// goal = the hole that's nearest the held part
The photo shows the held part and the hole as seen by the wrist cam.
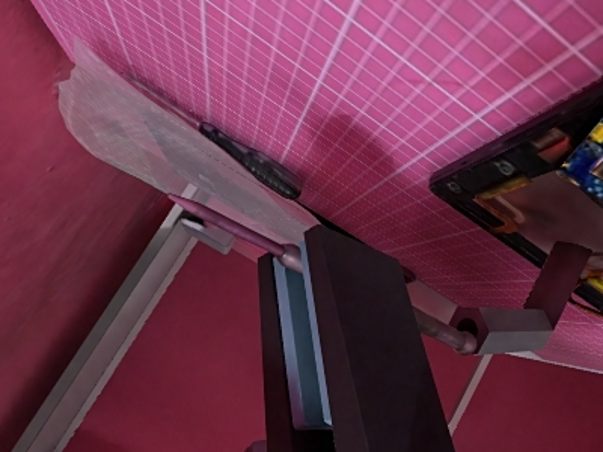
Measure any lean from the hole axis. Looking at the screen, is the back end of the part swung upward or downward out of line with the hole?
upward
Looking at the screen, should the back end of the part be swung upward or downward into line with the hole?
downward
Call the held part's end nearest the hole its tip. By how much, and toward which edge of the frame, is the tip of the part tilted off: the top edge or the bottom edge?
15° toward the bottom edge
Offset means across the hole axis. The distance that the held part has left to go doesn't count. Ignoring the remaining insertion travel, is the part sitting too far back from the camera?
No.
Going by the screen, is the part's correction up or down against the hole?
The correction is up on the screen.
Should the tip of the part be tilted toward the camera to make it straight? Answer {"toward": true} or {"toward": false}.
{"toward": true}
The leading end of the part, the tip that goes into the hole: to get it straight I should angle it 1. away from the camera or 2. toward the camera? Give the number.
2
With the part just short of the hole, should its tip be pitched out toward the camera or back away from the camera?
Out toward the camera
